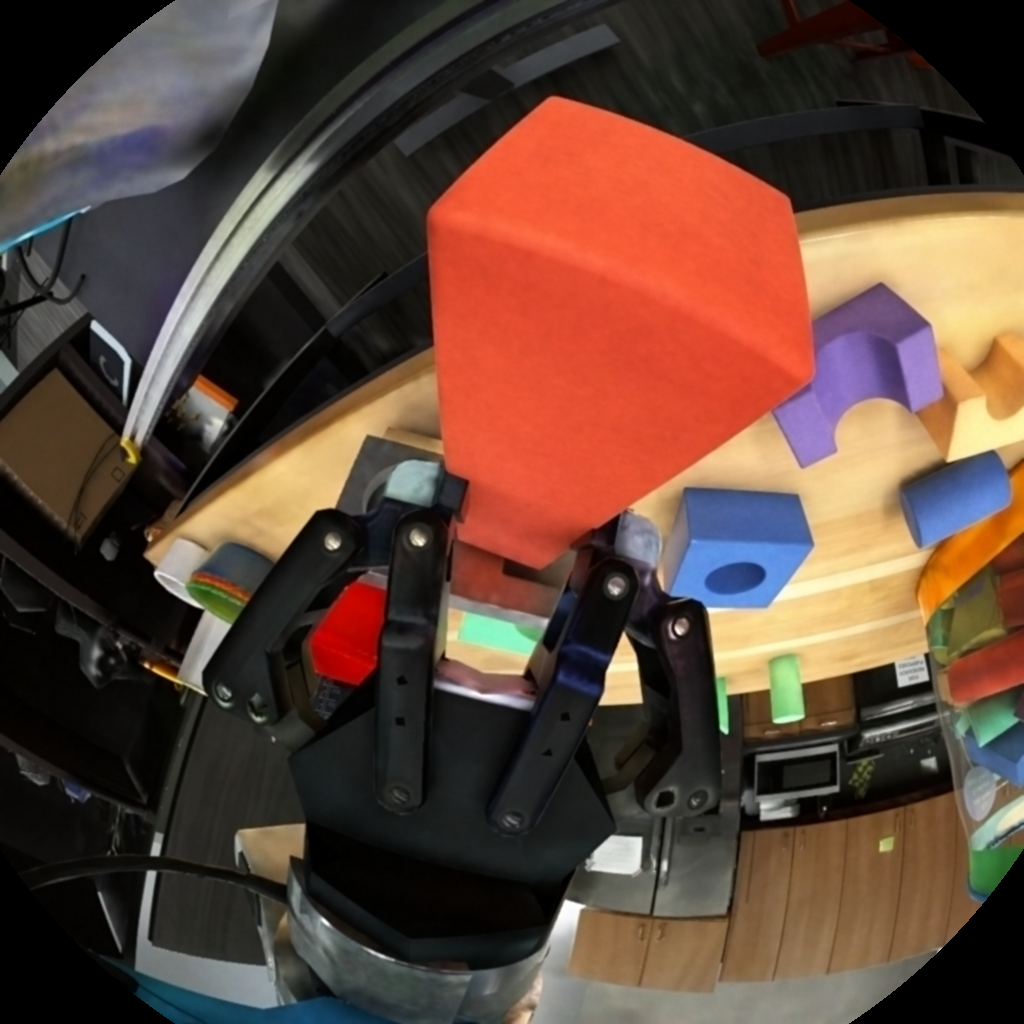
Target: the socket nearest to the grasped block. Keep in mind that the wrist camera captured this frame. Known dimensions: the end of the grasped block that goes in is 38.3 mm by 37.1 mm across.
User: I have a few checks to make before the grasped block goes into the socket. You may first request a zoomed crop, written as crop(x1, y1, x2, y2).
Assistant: crop(310, 170, 760, 620)
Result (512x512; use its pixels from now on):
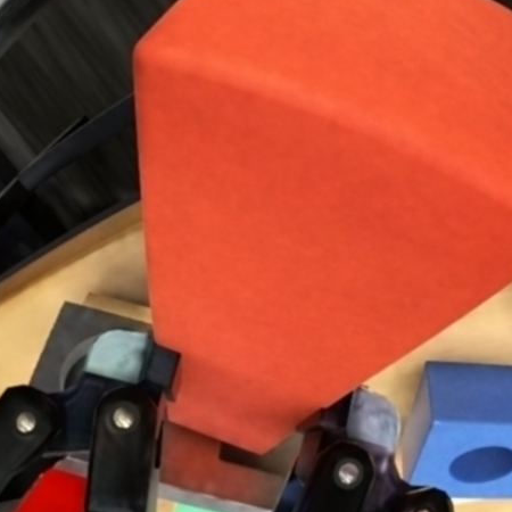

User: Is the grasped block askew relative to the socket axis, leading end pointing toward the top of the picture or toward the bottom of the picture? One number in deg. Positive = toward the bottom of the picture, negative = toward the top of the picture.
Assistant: -10

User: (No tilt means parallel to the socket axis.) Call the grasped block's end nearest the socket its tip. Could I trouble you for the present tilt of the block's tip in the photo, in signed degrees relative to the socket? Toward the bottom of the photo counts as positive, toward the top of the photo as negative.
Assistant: -10°

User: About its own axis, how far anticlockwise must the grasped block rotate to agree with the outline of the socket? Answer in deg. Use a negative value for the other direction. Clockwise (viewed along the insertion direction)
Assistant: 6

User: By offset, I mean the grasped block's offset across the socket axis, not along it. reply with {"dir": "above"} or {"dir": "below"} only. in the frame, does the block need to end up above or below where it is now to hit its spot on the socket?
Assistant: {"dir": "below"}

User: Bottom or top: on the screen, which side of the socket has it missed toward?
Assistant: top

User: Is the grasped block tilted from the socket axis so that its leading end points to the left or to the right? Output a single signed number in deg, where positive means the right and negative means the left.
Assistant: 5

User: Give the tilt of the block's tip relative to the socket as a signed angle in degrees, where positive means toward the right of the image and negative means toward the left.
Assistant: +5°

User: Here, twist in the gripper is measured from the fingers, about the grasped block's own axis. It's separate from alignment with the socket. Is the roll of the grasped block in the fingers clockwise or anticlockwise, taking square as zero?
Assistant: clockwise

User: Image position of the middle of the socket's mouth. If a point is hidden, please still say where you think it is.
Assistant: [276, 423]

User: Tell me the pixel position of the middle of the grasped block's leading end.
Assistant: [232, 390]

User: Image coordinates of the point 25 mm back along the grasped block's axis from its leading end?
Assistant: [241, 372]

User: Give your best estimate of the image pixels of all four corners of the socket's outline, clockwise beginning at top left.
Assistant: [238, 365], [328, 391], [316, 484], [217, 459]

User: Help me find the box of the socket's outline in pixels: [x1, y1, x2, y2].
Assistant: [217, 365, 328, 484]

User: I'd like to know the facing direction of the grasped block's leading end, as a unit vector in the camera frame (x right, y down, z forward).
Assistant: [-0.11, 0.24, 0.97]

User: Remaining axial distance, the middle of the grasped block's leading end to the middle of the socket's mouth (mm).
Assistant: 5.2 mm

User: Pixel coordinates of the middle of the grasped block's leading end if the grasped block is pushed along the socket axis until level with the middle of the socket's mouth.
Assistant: [229, 396]

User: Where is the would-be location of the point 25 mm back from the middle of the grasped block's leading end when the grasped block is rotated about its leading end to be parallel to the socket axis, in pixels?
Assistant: [248, 360]
